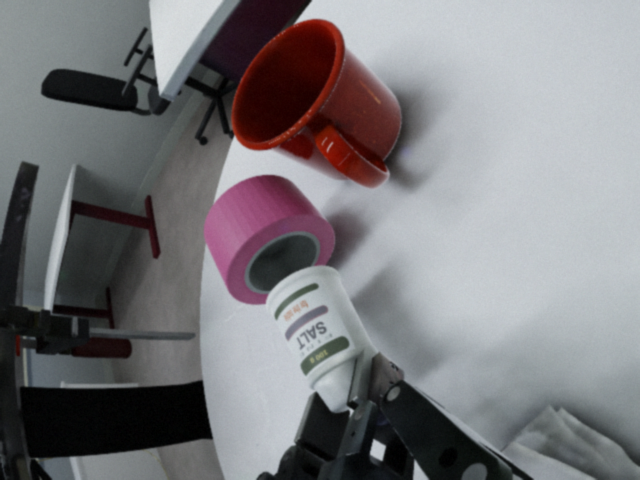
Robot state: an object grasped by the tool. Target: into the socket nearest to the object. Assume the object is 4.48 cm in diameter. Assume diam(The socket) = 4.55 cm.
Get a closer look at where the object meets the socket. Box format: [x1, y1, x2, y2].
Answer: [190, 180, 400, 390]
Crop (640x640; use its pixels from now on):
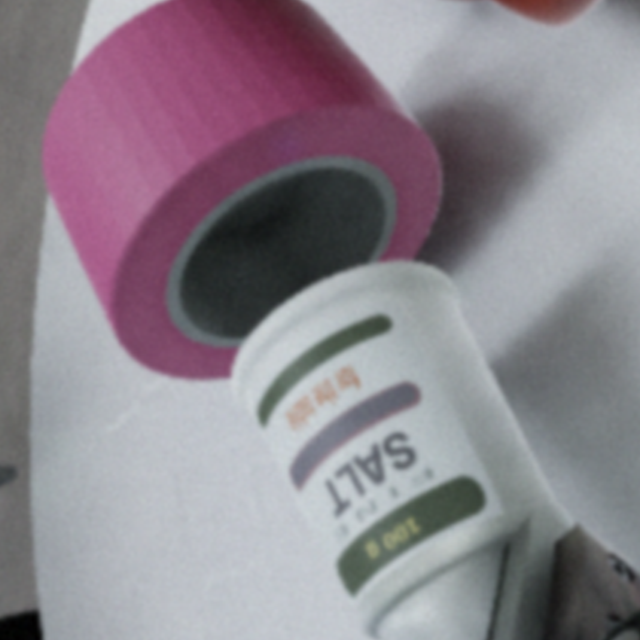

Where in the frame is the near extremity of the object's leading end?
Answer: [306, 285]

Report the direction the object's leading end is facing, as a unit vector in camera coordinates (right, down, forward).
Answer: [-0.43, -0.70, 0.57]

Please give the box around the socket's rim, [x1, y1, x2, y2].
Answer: [180, 168, 385, 338]

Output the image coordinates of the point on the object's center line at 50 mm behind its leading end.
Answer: [469, 576]

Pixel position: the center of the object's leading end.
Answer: [343, 339]

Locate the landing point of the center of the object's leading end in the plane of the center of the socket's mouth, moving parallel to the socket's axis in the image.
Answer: [286, 255]

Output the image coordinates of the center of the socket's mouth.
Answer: [286, 258]
